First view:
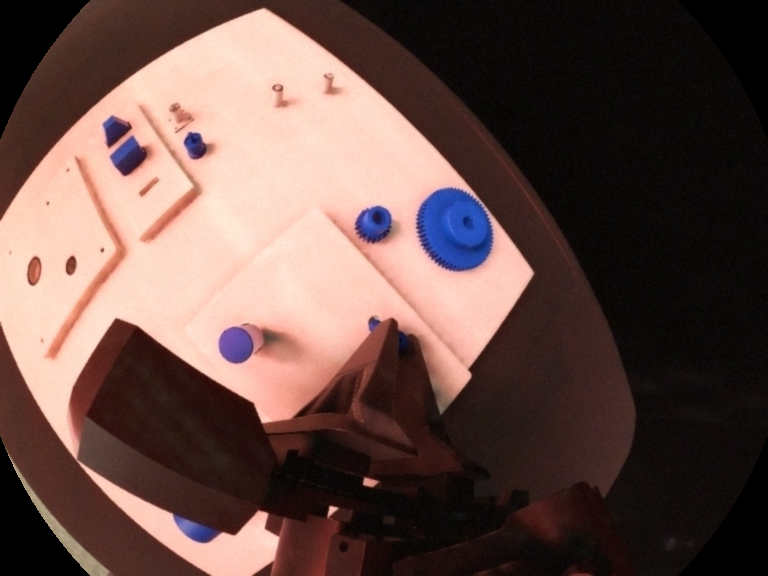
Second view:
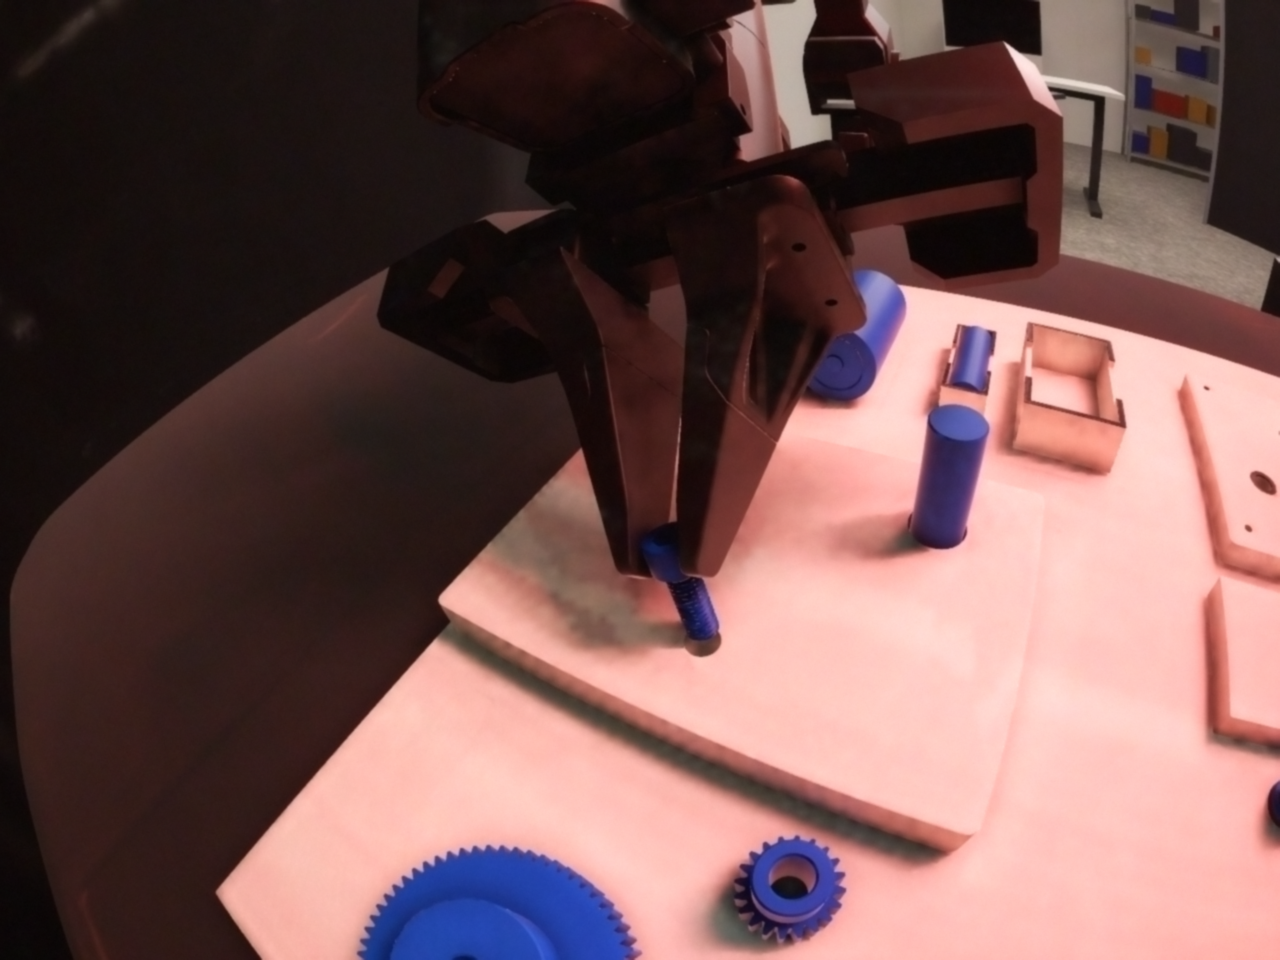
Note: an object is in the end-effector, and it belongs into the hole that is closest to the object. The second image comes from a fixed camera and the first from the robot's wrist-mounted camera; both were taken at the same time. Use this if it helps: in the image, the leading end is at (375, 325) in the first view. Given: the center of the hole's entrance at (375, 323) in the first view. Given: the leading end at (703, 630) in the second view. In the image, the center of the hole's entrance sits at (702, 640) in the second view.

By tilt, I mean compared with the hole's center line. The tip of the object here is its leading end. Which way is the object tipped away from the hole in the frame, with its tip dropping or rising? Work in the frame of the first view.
rising

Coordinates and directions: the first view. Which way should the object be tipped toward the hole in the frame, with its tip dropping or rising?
dropping

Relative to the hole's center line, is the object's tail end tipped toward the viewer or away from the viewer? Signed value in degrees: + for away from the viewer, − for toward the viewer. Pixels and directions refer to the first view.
8

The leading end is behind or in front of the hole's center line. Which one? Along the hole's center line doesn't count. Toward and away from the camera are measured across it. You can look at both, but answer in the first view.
In front

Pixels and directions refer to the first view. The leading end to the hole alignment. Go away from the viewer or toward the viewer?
Away
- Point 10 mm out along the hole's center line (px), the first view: (381, 323)
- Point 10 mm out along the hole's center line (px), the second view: (698, 616)
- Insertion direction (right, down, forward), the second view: [0.17, 0.75, 0.64]
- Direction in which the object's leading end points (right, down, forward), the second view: [0.33, 0.86, 0.40]
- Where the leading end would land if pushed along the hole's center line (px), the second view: (704, 634)
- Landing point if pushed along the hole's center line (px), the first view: (374, 325)

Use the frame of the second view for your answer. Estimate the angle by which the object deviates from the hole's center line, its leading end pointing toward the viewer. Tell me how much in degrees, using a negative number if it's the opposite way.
15
